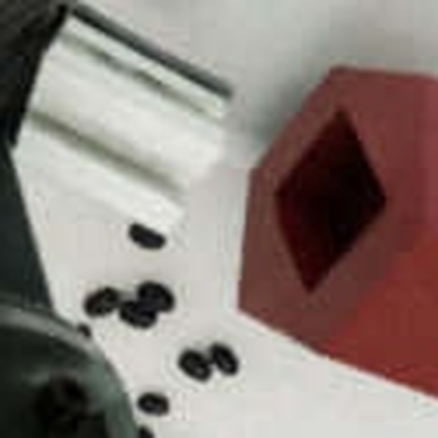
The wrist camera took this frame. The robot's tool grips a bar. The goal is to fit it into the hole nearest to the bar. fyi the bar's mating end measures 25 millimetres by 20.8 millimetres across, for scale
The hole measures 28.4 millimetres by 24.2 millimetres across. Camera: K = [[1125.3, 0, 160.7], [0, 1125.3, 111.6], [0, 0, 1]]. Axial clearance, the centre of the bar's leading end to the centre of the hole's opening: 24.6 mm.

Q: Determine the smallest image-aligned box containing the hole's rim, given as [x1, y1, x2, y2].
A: [268, 104, 392, 297]
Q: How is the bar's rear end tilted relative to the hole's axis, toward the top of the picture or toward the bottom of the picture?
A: up
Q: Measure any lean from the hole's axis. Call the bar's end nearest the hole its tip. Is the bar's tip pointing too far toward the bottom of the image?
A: Yes
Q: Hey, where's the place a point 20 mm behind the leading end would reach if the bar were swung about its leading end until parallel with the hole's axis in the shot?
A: (104, 116)
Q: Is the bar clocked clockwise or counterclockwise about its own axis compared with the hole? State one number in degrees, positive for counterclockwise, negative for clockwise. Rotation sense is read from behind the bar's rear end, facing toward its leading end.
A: 1
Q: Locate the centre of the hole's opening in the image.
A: (325, 197)
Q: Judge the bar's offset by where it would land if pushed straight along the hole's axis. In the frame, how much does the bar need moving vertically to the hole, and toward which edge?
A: 2.6 mm, toward the top edge
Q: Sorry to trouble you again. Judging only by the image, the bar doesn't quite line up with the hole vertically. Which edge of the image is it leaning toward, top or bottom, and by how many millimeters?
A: Bottom, 2.6 mm
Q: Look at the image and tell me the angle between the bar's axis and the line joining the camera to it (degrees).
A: 79°
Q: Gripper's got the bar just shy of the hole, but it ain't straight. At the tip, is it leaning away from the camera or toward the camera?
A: Toward
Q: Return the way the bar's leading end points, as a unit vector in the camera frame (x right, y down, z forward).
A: [0.88, 0.46, 0.14]
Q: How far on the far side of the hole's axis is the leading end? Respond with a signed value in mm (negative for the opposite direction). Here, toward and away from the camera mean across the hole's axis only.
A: 2.5
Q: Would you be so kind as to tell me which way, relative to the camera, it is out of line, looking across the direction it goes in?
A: Away from the camera
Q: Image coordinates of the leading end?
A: (202, 159)
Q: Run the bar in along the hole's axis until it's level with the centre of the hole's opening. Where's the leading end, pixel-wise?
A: (312, 208)
